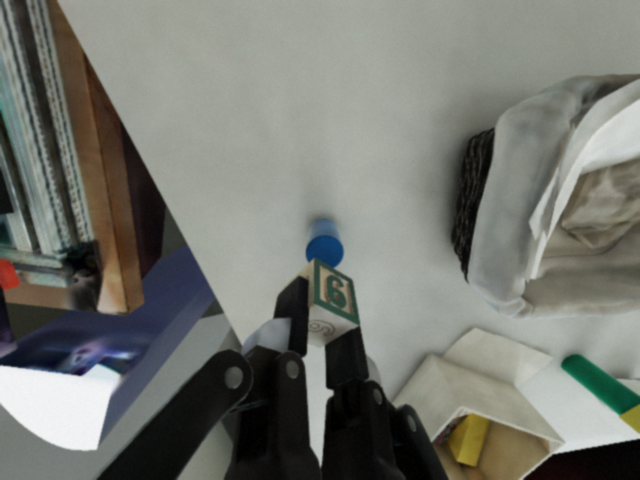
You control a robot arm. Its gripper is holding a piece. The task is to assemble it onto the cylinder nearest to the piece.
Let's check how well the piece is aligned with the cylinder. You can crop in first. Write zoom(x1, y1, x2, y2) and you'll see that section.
zoom(210, 180, 380, 350)
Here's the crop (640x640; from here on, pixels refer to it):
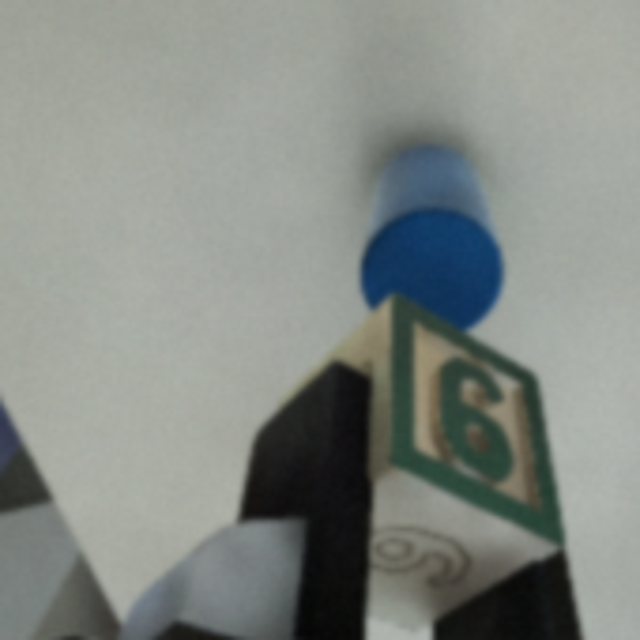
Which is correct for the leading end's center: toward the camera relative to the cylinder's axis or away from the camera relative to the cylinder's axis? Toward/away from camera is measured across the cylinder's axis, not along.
away
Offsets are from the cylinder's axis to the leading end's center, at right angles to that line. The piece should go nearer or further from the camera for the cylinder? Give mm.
Nearer, 5.3 mm.
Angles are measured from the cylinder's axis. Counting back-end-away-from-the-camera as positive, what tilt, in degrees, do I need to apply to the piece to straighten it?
-20 degrees
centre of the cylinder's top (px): (432, 278)
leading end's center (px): (407, 385)
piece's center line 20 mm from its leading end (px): (407, 493)
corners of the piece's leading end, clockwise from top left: (279, 395), (393, 289), (537, 375), (418, 464)
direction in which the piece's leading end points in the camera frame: [-0.01, -0.61, 0.79]
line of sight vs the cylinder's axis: 21 deg
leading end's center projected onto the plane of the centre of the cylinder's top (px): (409, 302)
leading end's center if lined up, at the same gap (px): (435, 355)
